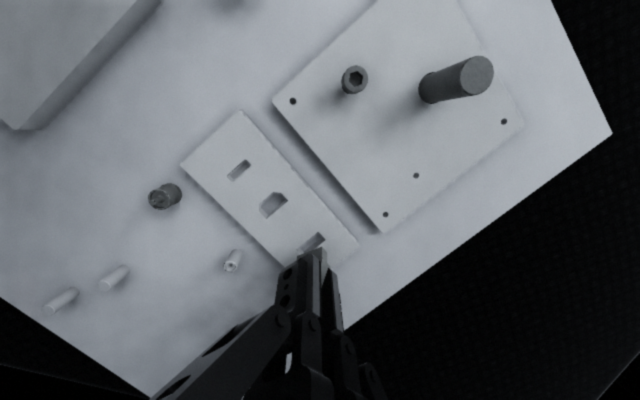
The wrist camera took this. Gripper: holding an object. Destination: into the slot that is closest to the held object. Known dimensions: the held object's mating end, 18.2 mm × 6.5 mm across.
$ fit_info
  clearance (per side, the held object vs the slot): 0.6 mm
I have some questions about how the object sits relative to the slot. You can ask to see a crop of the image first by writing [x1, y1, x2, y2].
[260, 190, 360, 290]
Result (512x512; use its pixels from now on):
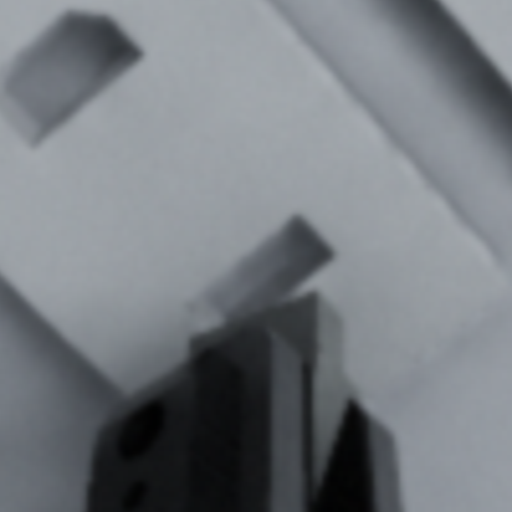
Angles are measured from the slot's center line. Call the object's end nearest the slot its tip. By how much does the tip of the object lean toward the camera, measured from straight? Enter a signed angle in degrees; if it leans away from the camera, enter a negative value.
20°
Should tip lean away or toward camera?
away
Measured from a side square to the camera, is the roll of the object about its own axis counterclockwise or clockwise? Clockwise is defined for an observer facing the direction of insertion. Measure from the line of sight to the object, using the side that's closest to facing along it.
counterclockwise
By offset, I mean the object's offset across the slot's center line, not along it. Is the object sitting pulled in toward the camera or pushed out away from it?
Pushed out away from the camera, 1.6 mm.
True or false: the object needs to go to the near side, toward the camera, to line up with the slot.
True
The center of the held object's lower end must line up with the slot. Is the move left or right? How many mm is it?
left, 0.4 mm
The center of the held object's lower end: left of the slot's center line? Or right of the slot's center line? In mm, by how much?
right, 0.4 mm
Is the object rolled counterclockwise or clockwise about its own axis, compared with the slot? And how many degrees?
clockwise, 10°
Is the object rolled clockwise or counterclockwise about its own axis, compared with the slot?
clockwise
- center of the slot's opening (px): [259, 281]
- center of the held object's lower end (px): [266, 330]
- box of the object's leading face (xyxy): [188, 289, 344, 368]
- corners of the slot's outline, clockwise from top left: [182, 307], [298, 214], [336, 255], [222, 347]
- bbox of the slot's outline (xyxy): [182, 214, 336, 347]
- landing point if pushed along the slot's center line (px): [263, 292]
